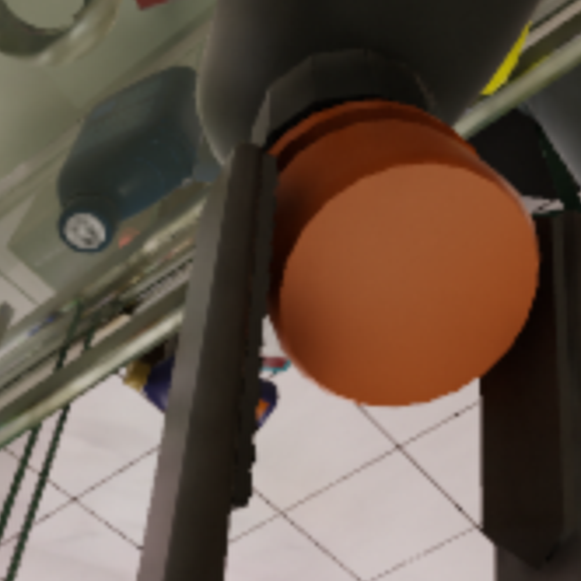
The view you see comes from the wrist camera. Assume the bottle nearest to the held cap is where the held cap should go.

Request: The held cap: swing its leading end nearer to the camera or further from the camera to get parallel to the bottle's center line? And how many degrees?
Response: Nearer, 7 deg
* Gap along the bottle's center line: 5.3 mm
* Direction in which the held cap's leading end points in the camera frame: [-0.22, -0.40, 0.89]
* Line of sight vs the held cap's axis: 25 deg
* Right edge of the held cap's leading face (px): (486, 199)
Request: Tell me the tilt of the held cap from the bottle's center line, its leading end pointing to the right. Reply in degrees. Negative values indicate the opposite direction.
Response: -11
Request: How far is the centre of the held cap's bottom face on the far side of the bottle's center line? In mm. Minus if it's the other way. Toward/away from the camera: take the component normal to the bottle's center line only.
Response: +3.4
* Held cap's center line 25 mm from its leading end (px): (406, 284)
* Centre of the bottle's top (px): (355, 197)
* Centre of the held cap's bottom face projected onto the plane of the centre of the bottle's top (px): (363, 212)
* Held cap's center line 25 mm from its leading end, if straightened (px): (378, 306)
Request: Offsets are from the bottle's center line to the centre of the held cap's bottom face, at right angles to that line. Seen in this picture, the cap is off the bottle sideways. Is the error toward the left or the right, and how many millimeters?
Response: Toward the right, 1.1 mm
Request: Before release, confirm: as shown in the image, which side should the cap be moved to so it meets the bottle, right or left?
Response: Left
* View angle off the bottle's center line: 28 deg
